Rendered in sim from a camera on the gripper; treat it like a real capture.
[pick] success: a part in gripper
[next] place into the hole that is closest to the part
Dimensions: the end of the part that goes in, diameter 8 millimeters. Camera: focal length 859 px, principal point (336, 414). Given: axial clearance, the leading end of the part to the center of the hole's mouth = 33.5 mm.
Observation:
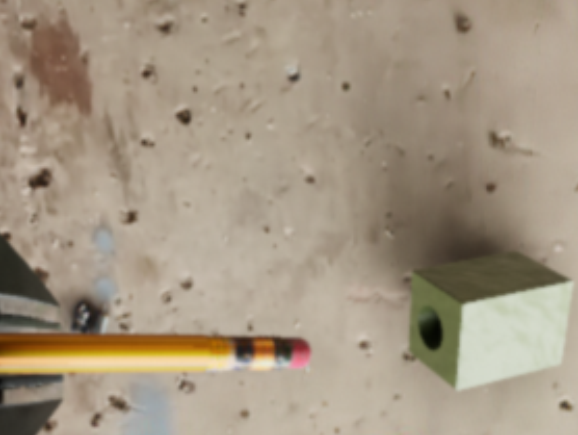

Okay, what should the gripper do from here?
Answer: Tilt the part's back end 11.0 deg down in the image and 4.7 deg away from the camera, pivoting on its leading end. Then guide it straight in.

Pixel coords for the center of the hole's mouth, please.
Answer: (430, 328)

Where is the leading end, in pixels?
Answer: (309, 353)

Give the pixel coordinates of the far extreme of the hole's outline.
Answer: (419, 330)

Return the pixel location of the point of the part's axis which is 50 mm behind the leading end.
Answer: (94, 353)

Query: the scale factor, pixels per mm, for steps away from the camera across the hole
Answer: 2.0

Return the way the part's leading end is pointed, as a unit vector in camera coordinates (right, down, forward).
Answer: [0.89, -0.03, 0.46]

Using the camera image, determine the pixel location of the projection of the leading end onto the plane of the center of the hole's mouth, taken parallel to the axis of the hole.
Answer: (430, 326)

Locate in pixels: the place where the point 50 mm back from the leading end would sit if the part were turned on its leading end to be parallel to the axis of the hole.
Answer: (97, 399)
